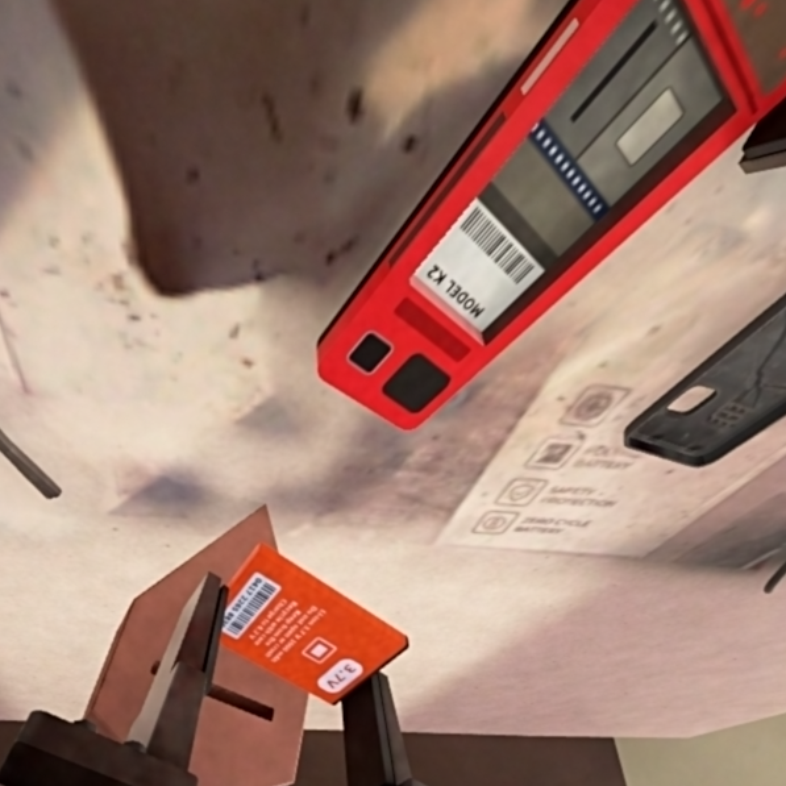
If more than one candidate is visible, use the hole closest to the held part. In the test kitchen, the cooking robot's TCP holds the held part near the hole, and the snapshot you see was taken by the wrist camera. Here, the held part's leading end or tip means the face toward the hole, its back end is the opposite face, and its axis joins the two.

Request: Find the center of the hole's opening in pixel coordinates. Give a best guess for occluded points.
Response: (215, 691)

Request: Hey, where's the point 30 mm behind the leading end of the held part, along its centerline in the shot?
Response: (330, 605)

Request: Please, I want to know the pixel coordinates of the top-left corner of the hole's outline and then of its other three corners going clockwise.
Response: (154, 659), (275, 708), (272, 722), (149, 673)

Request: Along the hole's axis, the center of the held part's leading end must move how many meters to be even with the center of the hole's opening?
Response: 0.0420 m

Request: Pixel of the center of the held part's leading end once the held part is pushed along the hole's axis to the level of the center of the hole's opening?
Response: (218, 704)

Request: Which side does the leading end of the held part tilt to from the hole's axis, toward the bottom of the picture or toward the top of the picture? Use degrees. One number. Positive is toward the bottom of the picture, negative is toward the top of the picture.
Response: 15

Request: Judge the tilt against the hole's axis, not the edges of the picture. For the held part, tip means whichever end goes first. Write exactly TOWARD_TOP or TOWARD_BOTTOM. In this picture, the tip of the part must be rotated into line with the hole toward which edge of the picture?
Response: TOWARD_TOP

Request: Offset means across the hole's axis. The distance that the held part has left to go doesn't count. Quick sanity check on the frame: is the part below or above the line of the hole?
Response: Below

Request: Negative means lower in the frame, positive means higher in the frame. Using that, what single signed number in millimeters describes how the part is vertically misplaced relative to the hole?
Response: -4.9 mm

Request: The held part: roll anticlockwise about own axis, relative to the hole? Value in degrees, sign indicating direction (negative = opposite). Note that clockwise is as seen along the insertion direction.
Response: -4

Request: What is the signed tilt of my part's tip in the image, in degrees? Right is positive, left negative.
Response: -7°
